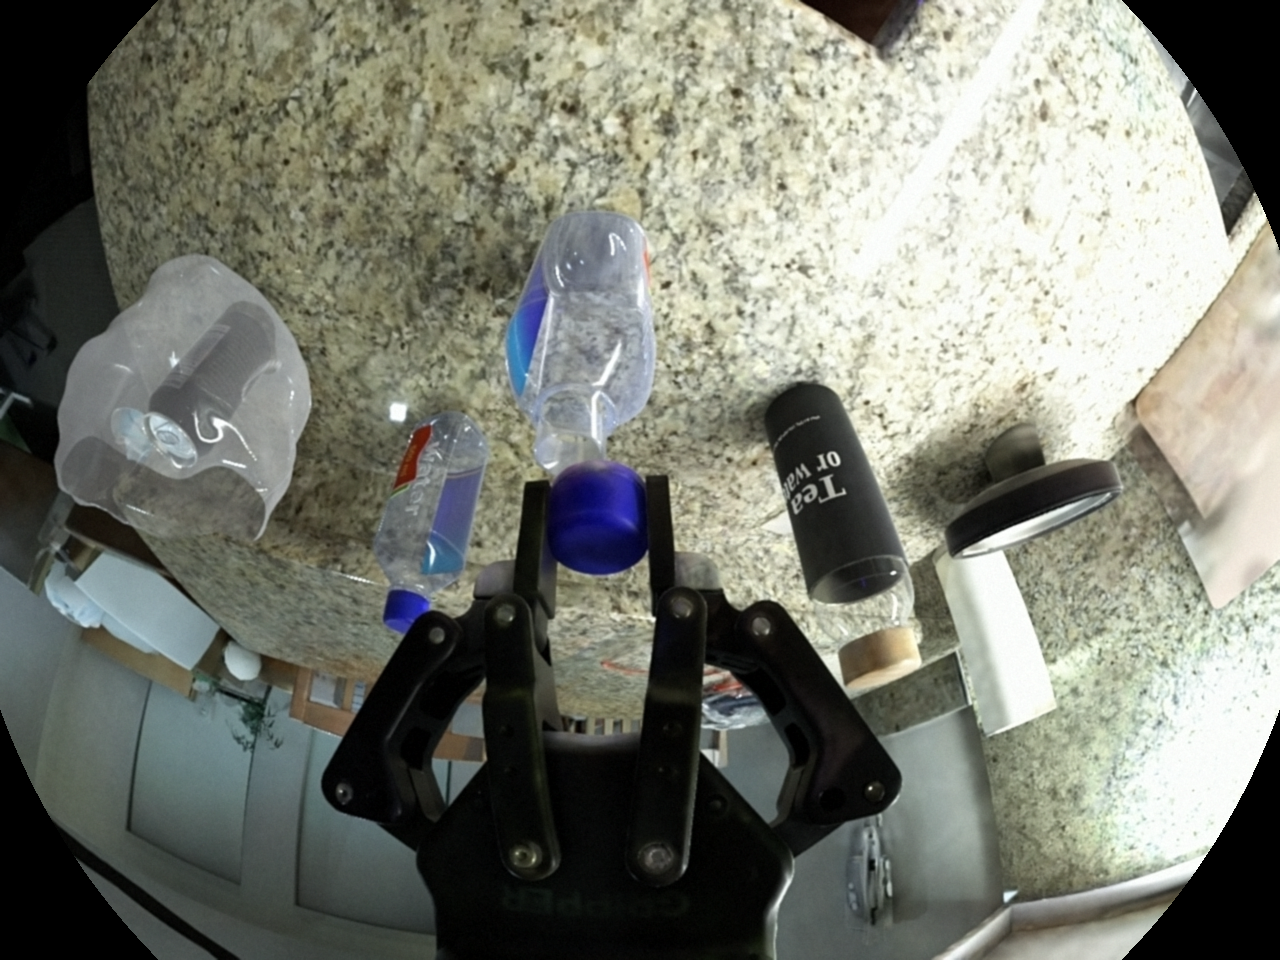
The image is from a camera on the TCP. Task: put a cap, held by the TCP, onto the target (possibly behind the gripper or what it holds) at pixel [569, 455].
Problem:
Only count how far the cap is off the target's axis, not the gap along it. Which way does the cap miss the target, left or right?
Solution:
right

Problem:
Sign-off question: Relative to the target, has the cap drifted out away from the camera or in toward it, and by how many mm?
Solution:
In toward the camera, 2.7 mm

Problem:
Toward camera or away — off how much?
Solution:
2.7 mm toward the camera.

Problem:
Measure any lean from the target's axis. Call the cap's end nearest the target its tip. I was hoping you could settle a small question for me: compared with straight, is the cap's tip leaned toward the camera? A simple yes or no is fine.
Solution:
No
